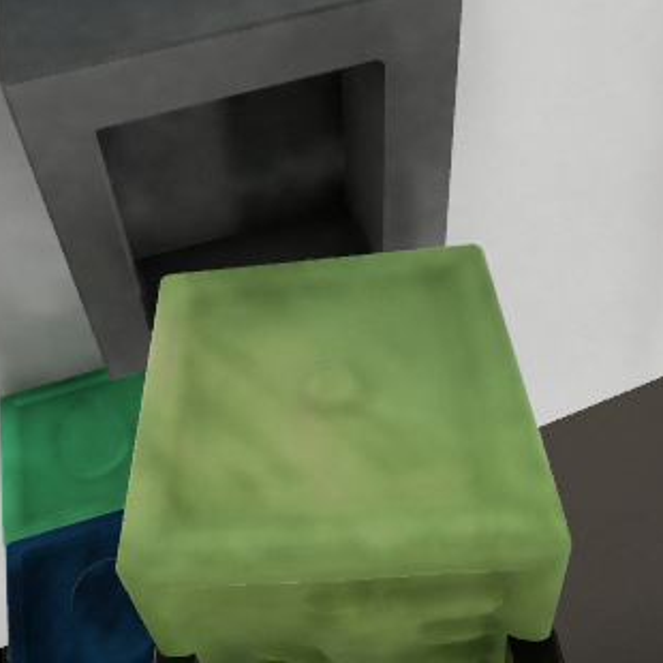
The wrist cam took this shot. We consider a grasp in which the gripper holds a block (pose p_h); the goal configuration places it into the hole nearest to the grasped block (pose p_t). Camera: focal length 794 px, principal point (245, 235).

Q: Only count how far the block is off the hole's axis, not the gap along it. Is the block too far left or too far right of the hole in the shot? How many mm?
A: Right, 1.5 mm
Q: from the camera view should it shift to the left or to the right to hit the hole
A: to the left
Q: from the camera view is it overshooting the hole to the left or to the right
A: to the right
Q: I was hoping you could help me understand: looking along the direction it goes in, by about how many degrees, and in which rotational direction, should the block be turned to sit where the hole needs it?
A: 2° clockwise
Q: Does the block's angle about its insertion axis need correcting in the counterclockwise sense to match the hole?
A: No.
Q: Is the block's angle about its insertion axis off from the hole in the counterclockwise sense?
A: Yes.
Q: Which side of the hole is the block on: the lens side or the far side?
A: the far side
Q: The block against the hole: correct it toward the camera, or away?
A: toward the camera
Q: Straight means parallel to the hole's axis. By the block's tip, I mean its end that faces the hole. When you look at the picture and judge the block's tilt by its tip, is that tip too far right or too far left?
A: The tip is too far right.
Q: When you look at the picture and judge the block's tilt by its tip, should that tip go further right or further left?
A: The tip should go further left.
